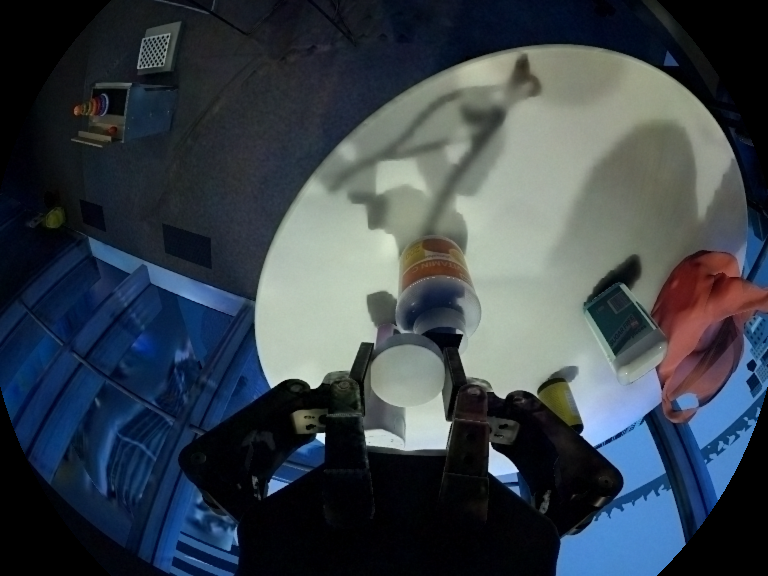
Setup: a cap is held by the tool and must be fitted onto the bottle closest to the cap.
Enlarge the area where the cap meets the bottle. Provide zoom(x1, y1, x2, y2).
zoom(320, 250, 540, 470)
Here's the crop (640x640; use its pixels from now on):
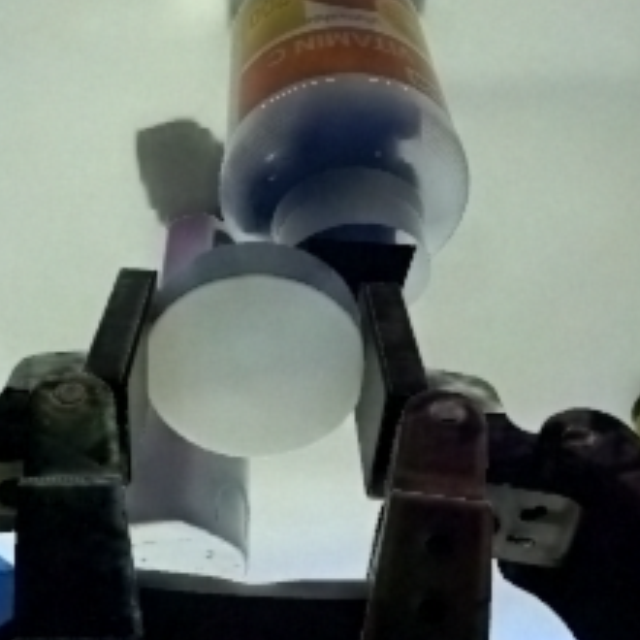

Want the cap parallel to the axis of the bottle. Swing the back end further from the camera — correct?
yes

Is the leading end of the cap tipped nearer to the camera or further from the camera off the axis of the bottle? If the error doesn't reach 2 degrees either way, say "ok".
further

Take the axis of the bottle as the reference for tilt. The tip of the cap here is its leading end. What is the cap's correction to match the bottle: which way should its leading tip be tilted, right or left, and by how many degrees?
Right, 2 degrees

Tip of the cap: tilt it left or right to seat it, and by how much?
Right by 2°

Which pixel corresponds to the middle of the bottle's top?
[354, 278]

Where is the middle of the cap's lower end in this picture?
[255, 336]

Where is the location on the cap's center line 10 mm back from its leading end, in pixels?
[254, 366]

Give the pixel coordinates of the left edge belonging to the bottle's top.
[276, 282]

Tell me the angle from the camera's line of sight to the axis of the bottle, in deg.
48 degrees

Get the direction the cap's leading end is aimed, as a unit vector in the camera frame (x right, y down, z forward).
[0.09, -0.26, 0.96]

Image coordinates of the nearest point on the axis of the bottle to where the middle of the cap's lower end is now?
[360, 338]

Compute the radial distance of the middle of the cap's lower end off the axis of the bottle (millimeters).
19.6 mm
